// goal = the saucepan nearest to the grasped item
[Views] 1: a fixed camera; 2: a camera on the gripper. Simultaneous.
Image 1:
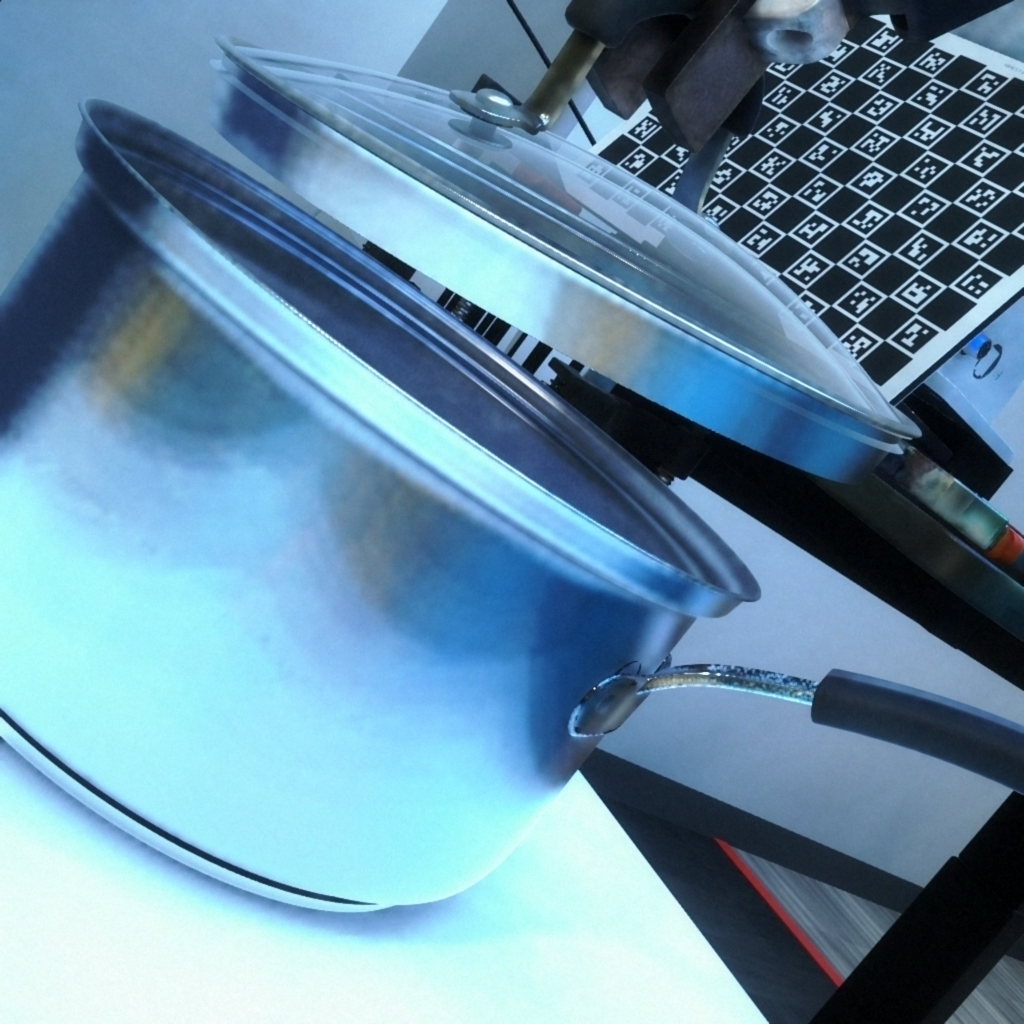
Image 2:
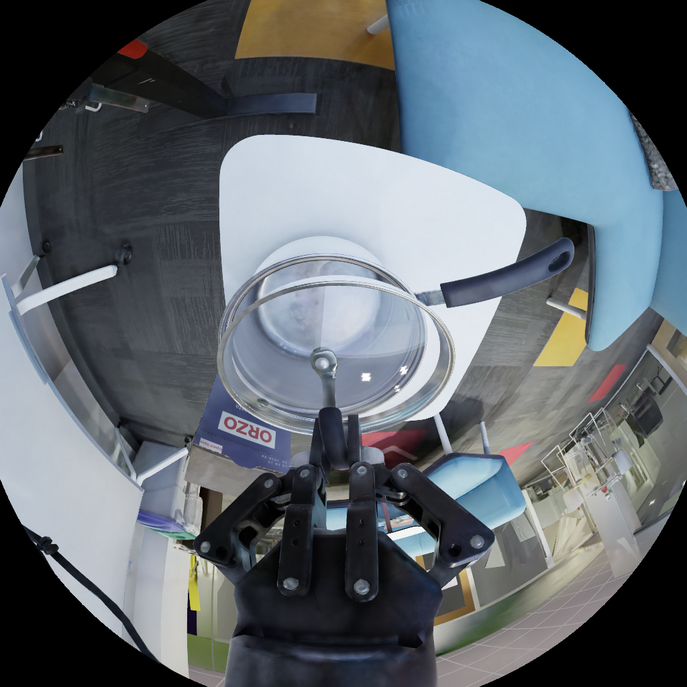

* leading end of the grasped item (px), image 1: (542, 295)
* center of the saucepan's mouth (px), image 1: (437, 346)
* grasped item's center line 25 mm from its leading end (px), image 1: (599, 191)
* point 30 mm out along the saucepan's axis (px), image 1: (518, 234)
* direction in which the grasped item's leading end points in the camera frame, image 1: [-0.48, 0.85, 0.23]
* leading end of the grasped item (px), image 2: (336, 370)
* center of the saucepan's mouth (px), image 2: (323, 358)
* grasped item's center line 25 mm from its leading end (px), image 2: (337, 399)
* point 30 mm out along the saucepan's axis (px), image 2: (325, 385)
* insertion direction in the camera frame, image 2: [-0.09, -0.61, 0.79]
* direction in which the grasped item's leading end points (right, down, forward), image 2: [-0.04, -0.71, 0.71]
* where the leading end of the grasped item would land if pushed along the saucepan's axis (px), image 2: (334, 350)
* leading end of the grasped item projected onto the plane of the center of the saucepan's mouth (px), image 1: (480, 379)
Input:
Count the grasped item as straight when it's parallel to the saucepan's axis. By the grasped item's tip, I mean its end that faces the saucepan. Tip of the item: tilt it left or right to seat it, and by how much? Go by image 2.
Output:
Left by 3°
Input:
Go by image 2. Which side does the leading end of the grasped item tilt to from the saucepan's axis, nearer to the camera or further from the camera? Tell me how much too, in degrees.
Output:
7° nearer
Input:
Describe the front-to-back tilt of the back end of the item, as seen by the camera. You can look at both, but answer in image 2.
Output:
Leaning away from the camera
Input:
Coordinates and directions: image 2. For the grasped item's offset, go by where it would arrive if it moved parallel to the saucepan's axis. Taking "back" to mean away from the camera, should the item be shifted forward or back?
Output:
back
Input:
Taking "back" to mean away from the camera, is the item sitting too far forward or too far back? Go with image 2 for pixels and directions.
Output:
too far forward
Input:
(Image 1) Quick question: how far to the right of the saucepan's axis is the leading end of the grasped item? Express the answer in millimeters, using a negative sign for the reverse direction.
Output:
12
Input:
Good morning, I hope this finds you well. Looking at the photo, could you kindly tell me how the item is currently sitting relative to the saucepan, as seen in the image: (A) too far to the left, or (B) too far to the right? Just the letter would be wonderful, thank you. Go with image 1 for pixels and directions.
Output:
B
